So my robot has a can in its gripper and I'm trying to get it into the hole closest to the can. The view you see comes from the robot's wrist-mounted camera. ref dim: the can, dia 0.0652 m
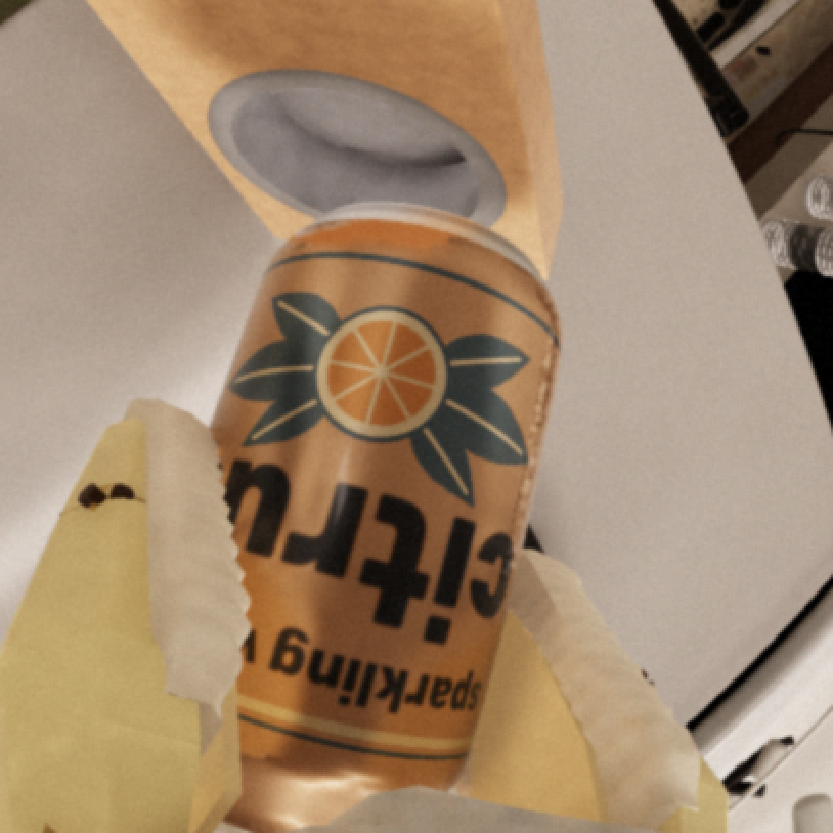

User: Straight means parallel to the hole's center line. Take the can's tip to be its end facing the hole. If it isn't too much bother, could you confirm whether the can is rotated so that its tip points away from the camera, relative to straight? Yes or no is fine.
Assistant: Yes
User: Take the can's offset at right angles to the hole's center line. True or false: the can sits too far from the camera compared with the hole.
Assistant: False
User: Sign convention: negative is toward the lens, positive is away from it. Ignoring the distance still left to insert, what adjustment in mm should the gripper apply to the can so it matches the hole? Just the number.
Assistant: 18.9
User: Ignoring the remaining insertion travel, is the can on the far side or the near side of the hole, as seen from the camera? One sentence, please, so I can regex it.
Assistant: It is on the near side.
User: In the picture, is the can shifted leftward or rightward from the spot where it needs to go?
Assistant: It's shifted rightward.
